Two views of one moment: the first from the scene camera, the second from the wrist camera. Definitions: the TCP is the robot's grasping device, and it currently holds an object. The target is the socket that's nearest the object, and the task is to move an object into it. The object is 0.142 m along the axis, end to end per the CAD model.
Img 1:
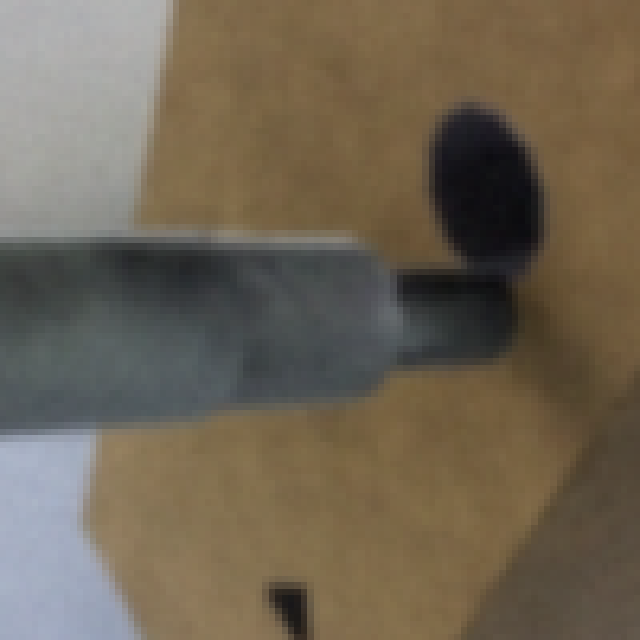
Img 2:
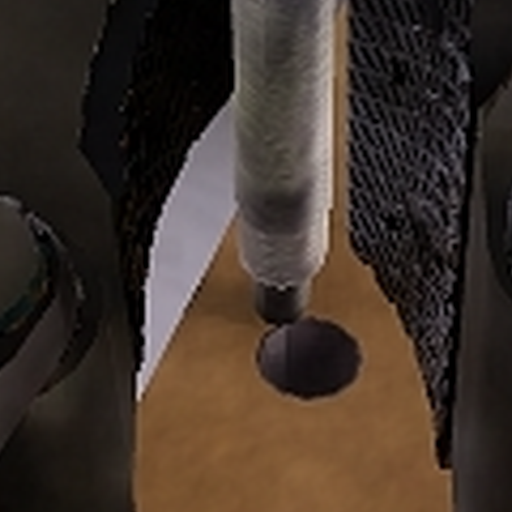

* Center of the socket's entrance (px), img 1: [483, 195]
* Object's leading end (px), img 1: [482, 316]
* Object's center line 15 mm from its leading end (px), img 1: [280, 322]
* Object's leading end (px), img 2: [280, 299]
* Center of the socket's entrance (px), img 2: [309, 357]
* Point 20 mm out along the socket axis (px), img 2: [312, 204]
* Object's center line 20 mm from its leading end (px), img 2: [283, 194]
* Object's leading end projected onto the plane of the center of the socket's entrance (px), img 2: [280, 310]
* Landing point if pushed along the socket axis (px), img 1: [501, 309]

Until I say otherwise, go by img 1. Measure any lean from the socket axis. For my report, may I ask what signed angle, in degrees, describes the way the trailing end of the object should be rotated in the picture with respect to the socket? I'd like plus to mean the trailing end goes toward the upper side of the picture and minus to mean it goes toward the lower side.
-13°

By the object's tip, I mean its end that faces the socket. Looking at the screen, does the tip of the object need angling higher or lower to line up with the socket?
Higher

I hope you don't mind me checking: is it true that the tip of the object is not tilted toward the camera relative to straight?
Yes

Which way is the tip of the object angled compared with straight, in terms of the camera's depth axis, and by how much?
Away from the camera, 11°

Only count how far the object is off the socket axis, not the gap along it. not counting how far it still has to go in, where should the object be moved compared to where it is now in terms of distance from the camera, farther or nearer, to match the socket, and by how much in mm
nearer, 1.8 mm

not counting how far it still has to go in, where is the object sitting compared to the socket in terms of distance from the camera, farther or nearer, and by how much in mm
farther, 1.8 mm
